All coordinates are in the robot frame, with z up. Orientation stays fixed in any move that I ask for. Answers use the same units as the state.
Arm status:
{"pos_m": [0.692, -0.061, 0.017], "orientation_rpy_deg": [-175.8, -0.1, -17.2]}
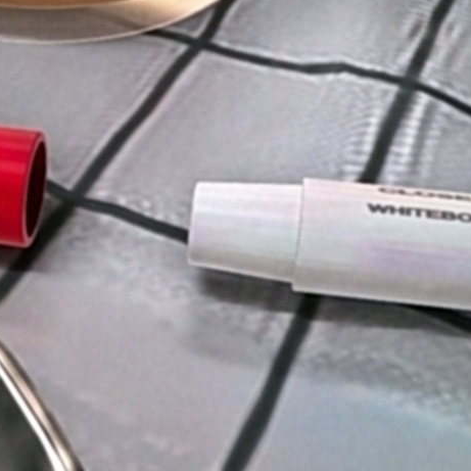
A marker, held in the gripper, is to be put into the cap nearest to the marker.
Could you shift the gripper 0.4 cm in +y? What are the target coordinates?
[0.692, -0.057, 0.017]
